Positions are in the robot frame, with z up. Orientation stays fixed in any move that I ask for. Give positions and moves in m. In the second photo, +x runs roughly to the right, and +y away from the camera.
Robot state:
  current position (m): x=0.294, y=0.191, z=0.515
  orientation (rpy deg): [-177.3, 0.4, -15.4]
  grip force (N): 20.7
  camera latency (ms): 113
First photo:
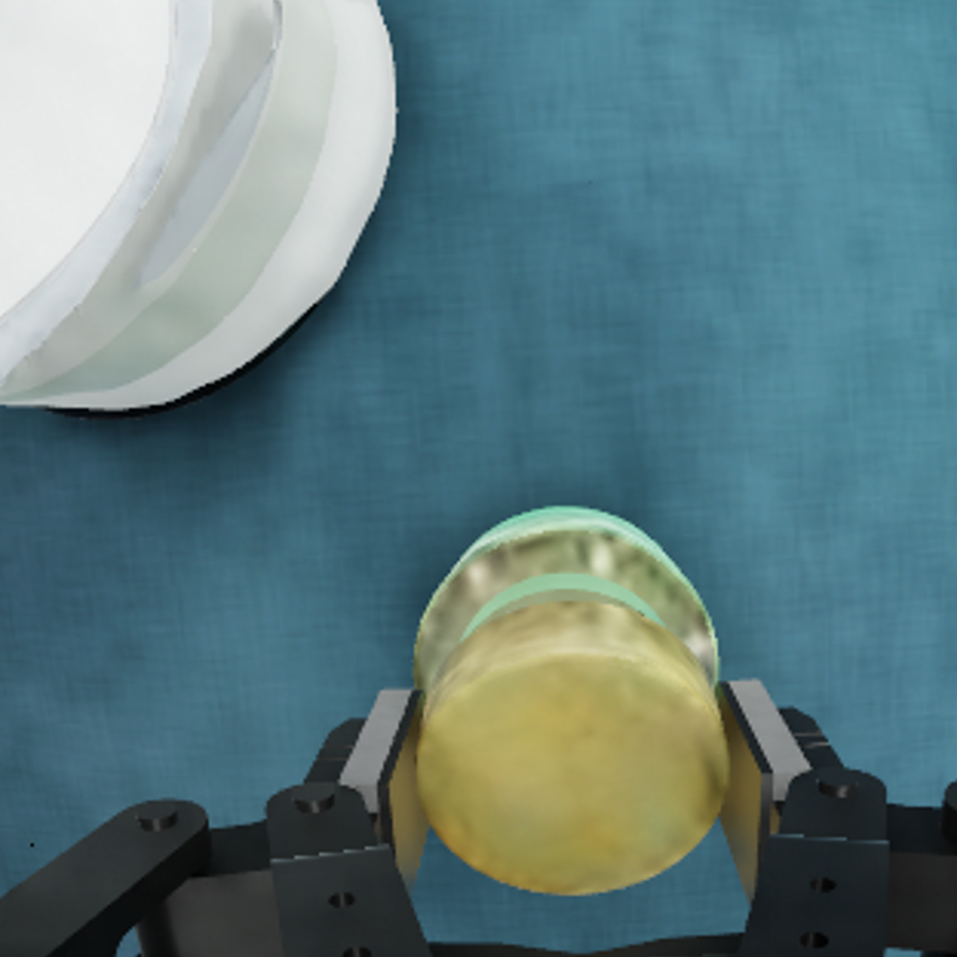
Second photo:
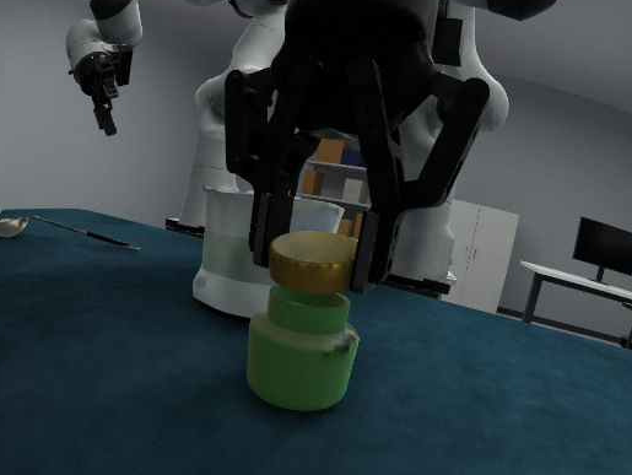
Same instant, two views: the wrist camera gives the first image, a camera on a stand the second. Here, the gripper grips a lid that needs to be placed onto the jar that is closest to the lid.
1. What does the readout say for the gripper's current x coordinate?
0.294
